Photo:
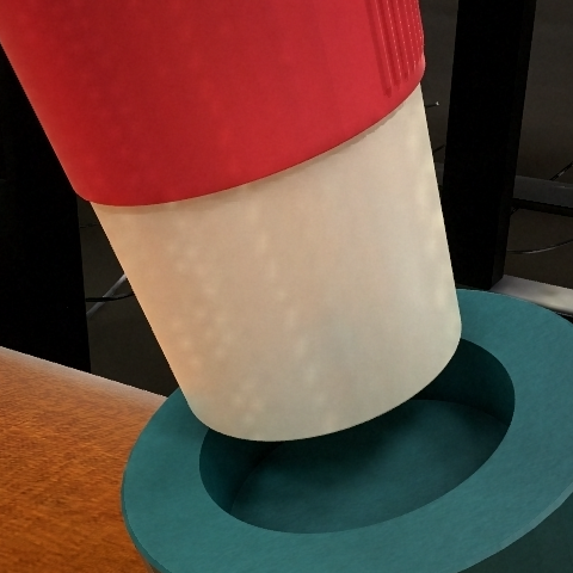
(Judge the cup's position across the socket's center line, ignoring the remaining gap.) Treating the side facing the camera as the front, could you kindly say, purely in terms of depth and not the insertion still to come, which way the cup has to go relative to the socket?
Toward the front

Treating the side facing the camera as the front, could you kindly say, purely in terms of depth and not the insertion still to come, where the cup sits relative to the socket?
Behind it

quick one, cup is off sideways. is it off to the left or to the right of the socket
to the left

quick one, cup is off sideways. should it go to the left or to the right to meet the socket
to the right
